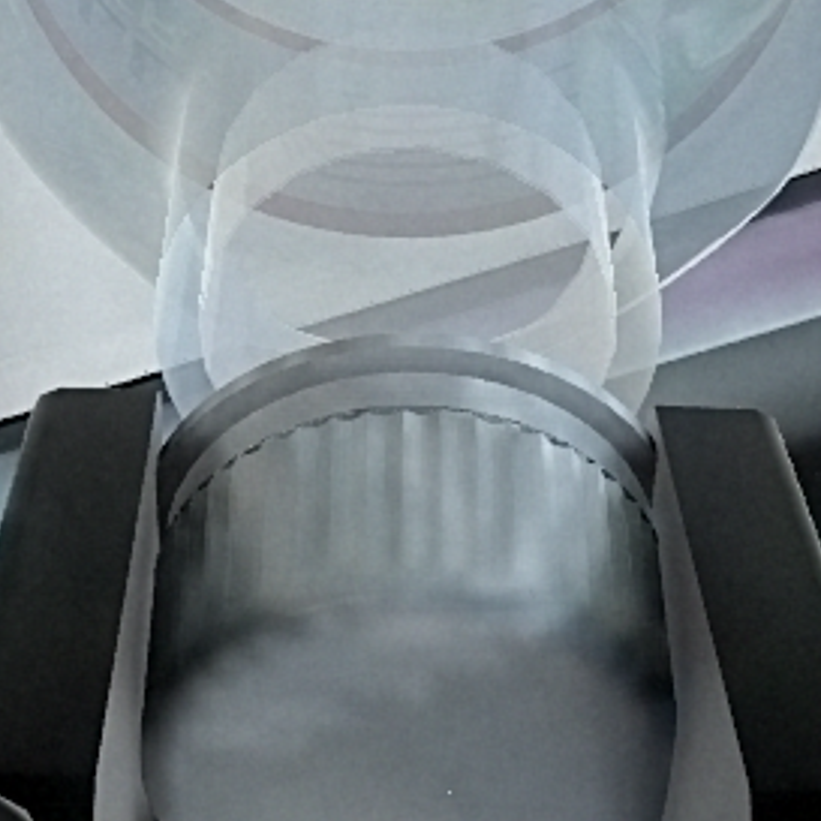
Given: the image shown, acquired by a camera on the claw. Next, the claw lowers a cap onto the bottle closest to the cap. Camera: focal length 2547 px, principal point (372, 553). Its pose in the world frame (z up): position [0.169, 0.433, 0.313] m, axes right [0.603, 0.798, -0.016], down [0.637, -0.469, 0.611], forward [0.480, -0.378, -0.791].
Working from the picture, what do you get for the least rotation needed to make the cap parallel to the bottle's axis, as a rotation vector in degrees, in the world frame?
[-4, -7, 0]

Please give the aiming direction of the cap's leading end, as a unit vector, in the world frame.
[-0.11, 0.07, -0.99]

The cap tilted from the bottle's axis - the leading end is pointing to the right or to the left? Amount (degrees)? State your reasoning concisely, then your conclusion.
Leading end at (409, 532)
10 mm back along its center line: (410, 680)
If it were straight, that would be at (408, 660)
The difference has a component of 2.5 px to the right
At about 21.01 px/mm, that's 2.5 / 21.01 = 0.1 mm
Its back end leans asin(0.1 / 10) = 1° that way, so its leading end points to the left
Answer: 1° left

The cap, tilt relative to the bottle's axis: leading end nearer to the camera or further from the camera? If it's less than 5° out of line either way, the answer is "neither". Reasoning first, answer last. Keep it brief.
If it were straight, the cap would be seen about 37° from end-on
It's seen about 45° from end-on
Its back end leans 45 - 37 = 8° further from the camera, so its leading end points nearer to the camera
Answer: nearer

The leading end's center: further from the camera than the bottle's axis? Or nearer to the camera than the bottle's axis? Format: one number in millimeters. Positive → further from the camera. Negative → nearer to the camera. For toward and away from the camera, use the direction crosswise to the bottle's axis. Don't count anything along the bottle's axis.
4.7

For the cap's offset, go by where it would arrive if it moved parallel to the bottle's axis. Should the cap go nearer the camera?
Yes
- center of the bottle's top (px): (407, 333)
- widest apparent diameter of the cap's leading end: 541 px
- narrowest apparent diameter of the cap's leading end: 384 px
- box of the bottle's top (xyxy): [199, 147, 617, 501]
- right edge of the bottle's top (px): (618, 334)
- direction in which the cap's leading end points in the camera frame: [0.00, -0.71, 0.70]
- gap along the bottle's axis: 11.2 mm
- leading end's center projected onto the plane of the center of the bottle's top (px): (410, 407)
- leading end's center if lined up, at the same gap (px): (406, 456)
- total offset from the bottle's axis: 4.7 mm
